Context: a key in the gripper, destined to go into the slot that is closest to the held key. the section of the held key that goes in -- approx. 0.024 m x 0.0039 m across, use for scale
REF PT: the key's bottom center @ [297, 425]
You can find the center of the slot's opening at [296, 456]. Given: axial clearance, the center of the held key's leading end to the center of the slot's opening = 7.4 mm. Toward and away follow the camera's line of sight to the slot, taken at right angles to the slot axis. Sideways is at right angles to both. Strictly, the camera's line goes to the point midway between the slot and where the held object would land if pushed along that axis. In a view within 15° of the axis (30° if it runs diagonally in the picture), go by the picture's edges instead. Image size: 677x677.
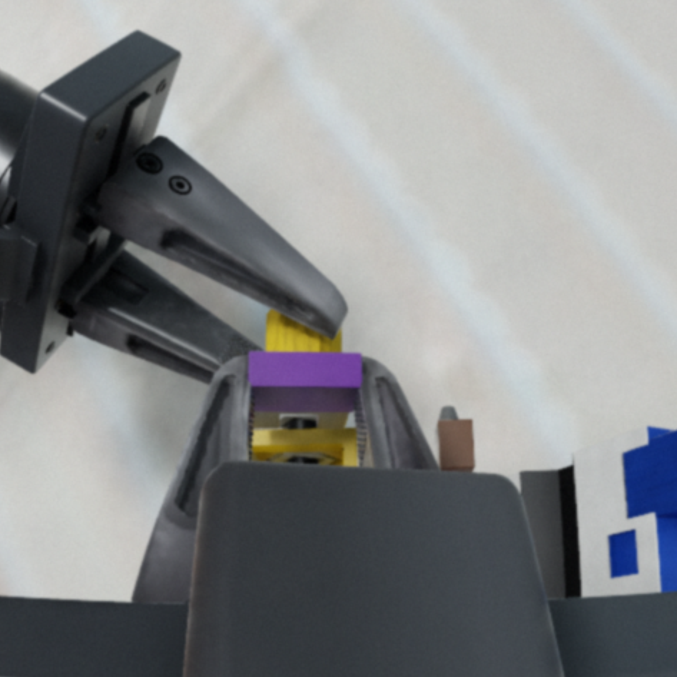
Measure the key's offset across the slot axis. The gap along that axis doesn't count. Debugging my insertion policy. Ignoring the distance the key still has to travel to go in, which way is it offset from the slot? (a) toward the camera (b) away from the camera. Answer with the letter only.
b
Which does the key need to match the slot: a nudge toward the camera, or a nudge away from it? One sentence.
It needs a nudge toward the camera.
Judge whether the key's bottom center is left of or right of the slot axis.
Right
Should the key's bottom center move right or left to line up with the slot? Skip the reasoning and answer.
Left
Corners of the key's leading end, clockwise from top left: [254, 419], [340, 420], [340, 430], [253, 429]
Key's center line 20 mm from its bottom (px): [300, 401]
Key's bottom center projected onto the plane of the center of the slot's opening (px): [300, 432]
